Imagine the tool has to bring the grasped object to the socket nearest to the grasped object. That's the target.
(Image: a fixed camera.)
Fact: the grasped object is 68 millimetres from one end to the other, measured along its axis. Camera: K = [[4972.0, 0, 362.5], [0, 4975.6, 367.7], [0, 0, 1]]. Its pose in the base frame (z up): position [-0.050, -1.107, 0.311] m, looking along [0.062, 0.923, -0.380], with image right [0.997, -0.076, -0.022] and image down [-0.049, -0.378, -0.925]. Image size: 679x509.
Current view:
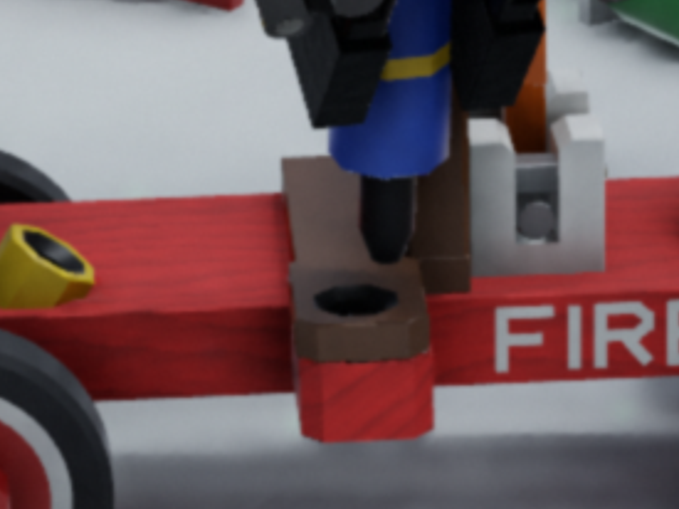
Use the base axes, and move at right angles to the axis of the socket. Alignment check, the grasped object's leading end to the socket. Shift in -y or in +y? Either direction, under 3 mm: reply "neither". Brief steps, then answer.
Move right ≈ -4.4 mm, along [1.00, -0.07, 0.00]
Move away from the camera ≈ -4.9 mm, along [0.07, 1.00, 0.00]
y: -4.4 × -0.07 + -4.9 × 1.0 = -4.6 mm
Final answer: -y
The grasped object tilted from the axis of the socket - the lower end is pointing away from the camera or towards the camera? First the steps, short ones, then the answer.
Lower end at x=386, y=259
30 mm back along its center line: x=390, y=64
If it were straight, that would be at x=381, y=60
The difference has a component of 3.4 px towards the camera
At about 2.3 px/mm, that's 3.4 / 2.3 = 1.5 mm
Its upper end leans asin(1.5 / 30) = 3° that way, so its lower end points away from the camera
Final answer: away
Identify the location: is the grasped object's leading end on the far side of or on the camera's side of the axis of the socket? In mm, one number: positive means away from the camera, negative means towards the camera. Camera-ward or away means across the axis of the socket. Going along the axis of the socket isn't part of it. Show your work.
Lower end at x=386, y=259, socket at x=355, y=300
Gap along the axis ≈ 4.4 mm
Pushed straight in, it lands at x=386, y=287
Its miss has a component of 12.5 px away from the camera
Scale that way ≈ 2.56 px/mm
Offset = 12.5 / 2.56 = 4.9 mm
Final answer: +4.9
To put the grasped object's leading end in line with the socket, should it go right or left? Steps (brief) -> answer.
Lower end at x=386, y=259, socket at x=355, y=300
Gap along the axis ≈ 4.4 mm
Pushed straight in, it lands at x=386, y=287
Its miss has a component of 31.1 px right
Scale that way ≈ 6.98 px/mm
Offset = 31.1 / 6.98 = 4.5 mm
Final answer: left
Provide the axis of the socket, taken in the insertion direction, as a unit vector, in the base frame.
[0.00, 0.00, -1.00]
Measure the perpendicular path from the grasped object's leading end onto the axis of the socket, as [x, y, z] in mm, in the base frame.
[-4.8, -4.6, 0.0]
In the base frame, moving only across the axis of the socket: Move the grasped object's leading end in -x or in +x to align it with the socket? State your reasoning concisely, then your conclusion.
Move right ≈ -4.4 mm, along [1.00, -0.07, 0.00]
Move away from the camera ≈ -4.9 mm, along [0.07, 1.00, 0.00]
x: -4.4 × 1.0 + -4.9 × 0.07 = -4.7 mm
Final answer: -x
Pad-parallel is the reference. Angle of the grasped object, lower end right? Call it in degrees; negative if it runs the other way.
0
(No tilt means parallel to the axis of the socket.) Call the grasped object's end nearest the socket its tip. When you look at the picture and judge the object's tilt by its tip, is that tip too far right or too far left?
The tip is too far left.
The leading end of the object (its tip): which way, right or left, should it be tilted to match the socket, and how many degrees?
Right, 2°
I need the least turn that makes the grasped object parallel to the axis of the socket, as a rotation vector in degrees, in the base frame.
[-3, -2, 0]
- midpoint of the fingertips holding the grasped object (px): x=394, y=68
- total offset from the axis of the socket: 6.6 mm
